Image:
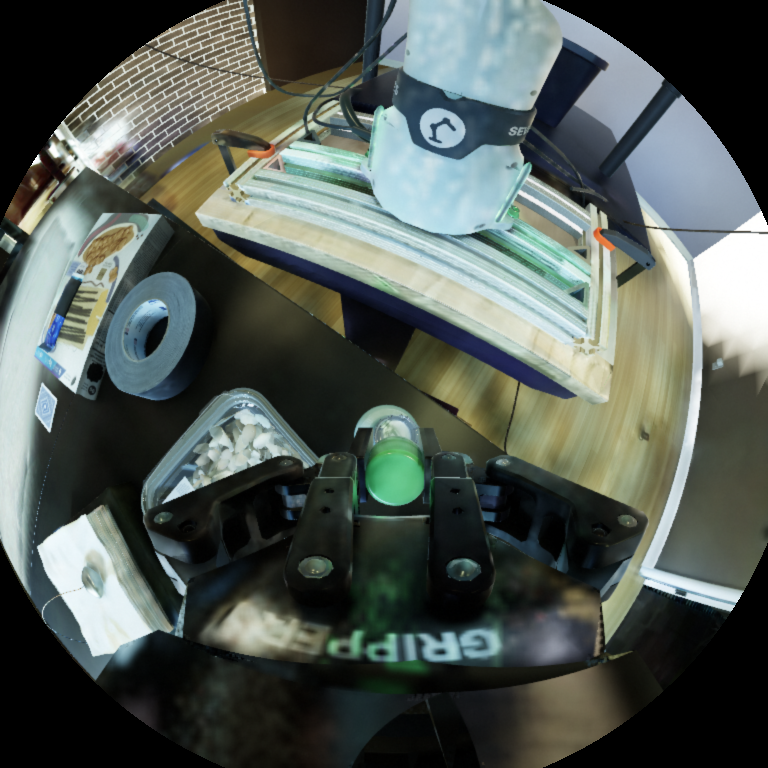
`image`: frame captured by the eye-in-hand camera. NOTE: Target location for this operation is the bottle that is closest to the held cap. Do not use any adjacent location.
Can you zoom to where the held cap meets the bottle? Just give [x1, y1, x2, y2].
[300, 390, 460, 550]
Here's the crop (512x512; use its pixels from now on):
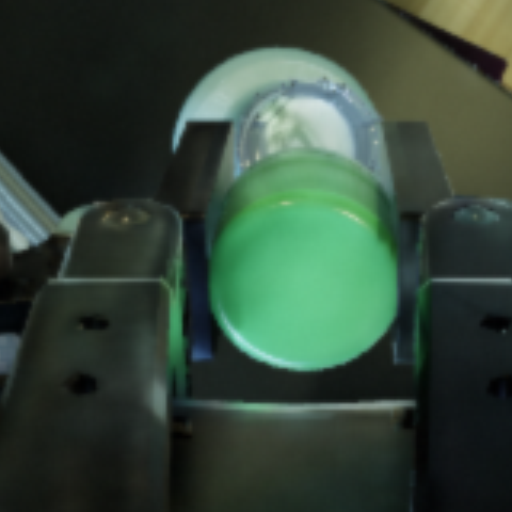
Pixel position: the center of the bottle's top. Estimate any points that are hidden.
[321, 146]
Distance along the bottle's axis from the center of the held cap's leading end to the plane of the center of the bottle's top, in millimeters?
Can't tell exactly from nearly end-on: probably 0 to 9 mm. A side view would settle it.
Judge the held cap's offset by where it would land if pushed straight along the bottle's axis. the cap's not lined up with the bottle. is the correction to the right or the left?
to the right
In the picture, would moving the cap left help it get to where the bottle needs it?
No
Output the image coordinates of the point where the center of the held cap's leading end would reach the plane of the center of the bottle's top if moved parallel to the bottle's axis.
[300, 227]
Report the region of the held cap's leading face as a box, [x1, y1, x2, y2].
[216, 145, 395, 311]
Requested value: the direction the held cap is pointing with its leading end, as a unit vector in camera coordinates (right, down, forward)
[0.05, -0.08, 1.00]
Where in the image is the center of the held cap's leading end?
[306, 231]
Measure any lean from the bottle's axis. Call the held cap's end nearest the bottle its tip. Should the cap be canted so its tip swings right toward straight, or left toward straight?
Left
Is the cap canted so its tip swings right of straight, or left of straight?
Right
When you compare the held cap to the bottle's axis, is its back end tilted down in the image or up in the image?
down
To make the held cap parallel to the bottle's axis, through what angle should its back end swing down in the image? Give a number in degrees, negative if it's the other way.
-16
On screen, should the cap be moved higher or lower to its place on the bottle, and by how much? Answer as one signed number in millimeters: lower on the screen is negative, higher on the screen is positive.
+12.4 mm
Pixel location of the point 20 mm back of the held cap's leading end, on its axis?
[304, 286]
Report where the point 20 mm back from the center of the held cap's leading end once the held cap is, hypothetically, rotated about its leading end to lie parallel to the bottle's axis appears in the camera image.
[326, 242]
